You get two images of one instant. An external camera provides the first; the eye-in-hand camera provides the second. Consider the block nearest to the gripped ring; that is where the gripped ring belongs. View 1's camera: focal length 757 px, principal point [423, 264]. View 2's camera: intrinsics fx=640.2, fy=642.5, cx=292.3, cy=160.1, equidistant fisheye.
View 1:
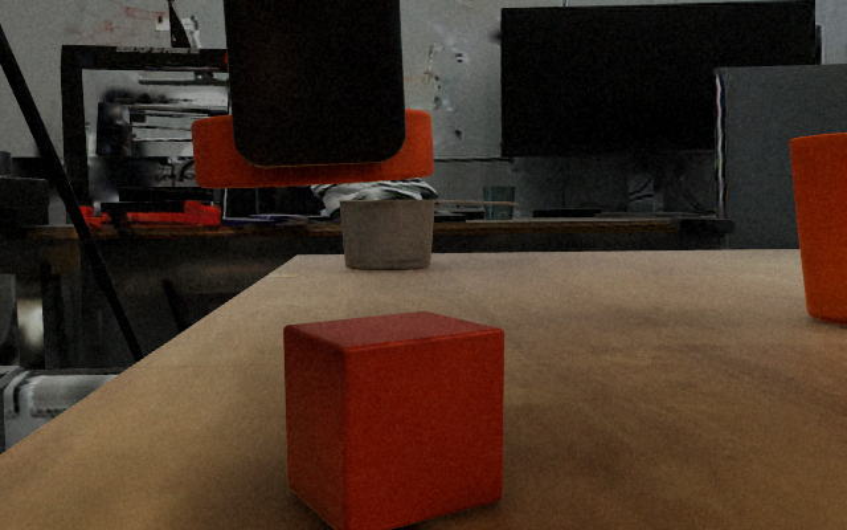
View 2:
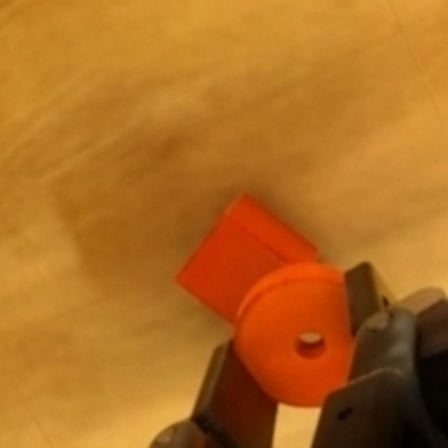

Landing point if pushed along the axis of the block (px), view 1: [320, 346]
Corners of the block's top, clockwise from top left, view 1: [280, 323], [426, 310], [507, 327], [344, 346]
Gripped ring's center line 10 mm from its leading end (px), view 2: [308, 346]
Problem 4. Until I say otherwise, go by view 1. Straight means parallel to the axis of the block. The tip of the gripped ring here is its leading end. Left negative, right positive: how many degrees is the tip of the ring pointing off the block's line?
3°
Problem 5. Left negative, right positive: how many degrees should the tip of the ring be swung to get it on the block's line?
-3°
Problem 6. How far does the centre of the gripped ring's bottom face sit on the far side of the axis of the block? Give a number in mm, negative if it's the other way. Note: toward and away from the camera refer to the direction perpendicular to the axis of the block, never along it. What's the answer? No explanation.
-19
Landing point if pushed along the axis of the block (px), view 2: [315, 292]
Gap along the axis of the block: 26 mm
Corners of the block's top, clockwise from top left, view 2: [224, 212], [313, 280], [256, 345], [171, 281]
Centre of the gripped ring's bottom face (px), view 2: [308, 329]
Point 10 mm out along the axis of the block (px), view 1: [390, 272]
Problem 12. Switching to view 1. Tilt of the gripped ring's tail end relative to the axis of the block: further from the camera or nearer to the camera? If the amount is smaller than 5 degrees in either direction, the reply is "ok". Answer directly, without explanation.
ok
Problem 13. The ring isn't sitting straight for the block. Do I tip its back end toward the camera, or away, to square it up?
Away
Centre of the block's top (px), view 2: [240, 281]
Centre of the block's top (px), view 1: [391, 325]
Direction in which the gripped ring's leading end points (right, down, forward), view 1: [0.05, 0.99, 0.14]
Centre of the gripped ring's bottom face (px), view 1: [317, 181]
